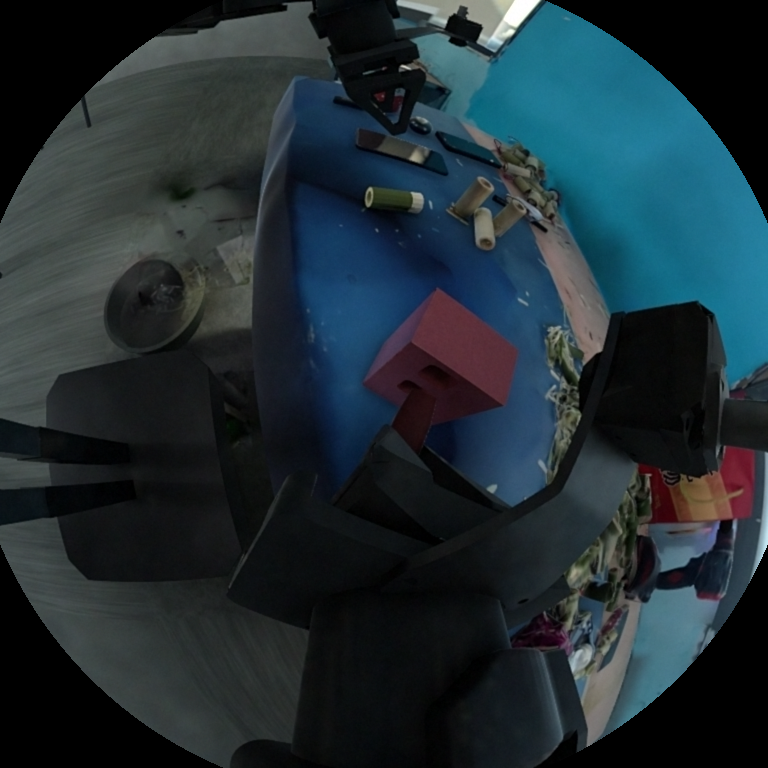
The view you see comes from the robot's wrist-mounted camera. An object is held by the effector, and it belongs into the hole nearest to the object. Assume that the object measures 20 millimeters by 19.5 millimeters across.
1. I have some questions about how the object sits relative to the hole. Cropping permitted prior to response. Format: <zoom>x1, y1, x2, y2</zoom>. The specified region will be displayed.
<zoom>370, 340, 480, 450</zoom>
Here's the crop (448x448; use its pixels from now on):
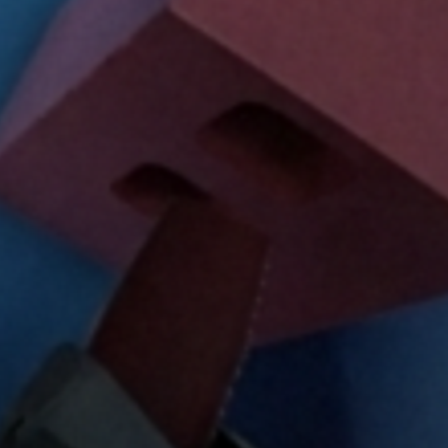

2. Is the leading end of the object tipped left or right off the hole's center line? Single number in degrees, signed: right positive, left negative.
-1

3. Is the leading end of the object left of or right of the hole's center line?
left

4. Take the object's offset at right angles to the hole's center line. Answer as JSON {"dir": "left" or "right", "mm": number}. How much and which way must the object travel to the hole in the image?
{"dir": "right", "mm": 4}

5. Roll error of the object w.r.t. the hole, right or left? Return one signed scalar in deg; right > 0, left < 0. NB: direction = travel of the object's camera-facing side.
-14

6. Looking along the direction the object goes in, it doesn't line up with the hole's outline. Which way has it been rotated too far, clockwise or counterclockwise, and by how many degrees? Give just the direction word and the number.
counterclockwise 14

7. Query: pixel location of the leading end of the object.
x=212, y=232

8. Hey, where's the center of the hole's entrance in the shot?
x=276, y=155

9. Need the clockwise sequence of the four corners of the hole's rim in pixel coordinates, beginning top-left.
x=183, y=137, x=252, y=93, x=373, y=175, x=295, y=209

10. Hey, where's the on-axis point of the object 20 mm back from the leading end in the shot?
x=160, y=356

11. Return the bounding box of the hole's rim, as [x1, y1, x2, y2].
[183, 93, 373, 209]

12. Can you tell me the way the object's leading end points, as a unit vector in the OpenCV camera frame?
[0.40, -0.83, 0.38]

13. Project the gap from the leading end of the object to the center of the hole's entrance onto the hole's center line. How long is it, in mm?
15 mm

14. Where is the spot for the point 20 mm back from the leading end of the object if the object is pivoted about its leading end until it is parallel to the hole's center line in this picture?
x=158, y=355

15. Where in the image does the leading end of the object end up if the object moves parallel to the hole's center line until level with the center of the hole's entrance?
x=248, y=148
